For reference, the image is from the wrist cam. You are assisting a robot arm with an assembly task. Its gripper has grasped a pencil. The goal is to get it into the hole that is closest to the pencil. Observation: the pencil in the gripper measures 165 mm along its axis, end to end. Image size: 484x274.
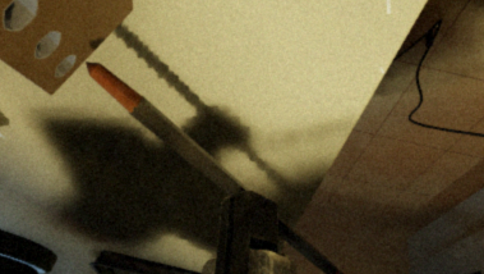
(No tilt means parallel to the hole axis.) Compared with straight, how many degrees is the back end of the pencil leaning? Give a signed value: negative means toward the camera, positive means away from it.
+12.8°

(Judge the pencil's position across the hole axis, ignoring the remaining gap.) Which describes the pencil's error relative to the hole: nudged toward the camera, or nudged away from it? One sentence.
It's nudged away from the camera.

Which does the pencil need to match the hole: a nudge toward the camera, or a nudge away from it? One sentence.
It needs a nudge toward the camera.

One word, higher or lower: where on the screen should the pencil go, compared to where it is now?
lower

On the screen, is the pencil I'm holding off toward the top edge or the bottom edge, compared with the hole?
top

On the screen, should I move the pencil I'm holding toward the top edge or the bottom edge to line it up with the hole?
bottom
